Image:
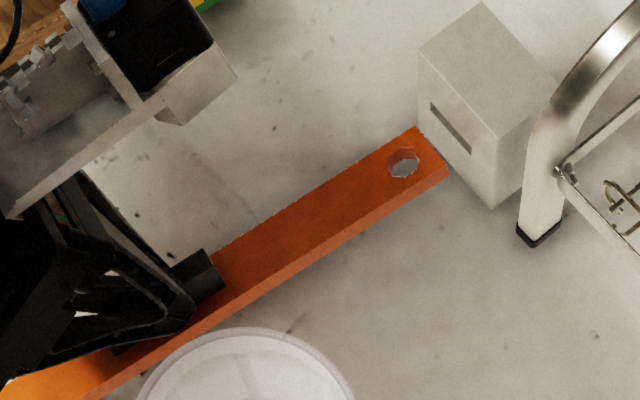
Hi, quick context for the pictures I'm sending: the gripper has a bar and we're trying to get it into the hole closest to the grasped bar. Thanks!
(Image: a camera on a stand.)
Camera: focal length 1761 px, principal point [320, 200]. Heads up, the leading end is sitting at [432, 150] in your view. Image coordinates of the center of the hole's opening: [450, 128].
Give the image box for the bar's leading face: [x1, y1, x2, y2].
[414, 124, 450, 175]

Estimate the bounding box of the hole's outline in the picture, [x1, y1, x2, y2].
[430, 101, 471, 156]

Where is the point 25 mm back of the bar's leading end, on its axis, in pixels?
[378, 184]

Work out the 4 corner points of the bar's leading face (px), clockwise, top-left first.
[414, 124], [446, 164], [450, 175], [419, 136]

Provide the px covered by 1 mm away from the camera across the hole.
0.6

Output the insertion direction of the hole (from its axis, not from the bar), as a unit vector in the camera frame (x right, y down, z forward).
[0.78, -0.60, 0.16]

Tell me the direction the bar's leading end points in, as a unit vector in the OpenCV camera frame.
[0.84, -0.53, 0.08]

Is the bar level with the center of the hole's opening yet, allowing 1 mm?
No

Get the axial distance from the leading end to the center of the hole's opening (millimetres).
11.6 mm

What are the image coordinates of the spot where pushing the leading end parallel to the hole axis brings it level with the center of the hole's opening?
[455, 132]

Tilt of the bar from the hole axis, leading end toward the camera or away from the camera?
Toward

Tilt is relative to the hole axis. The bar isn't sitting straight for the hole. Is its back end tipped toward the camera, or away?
Away

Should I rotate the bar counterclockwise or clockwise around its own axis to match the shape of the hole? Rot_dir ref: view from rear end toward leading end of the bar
Clockwise

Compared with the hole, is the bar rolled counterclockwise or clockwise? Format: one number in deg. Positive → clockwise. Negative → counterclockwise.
-18.5

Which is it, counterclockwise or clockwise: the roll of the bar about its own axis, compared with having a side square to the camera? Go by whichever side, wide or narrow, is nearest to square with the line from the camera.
Counterclockwise

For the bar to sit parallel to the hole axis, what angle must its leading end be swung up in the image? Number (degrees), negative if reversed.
5.0

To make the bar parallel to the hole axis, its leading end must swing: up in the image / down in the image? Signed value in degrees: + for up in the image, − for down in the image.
5.0
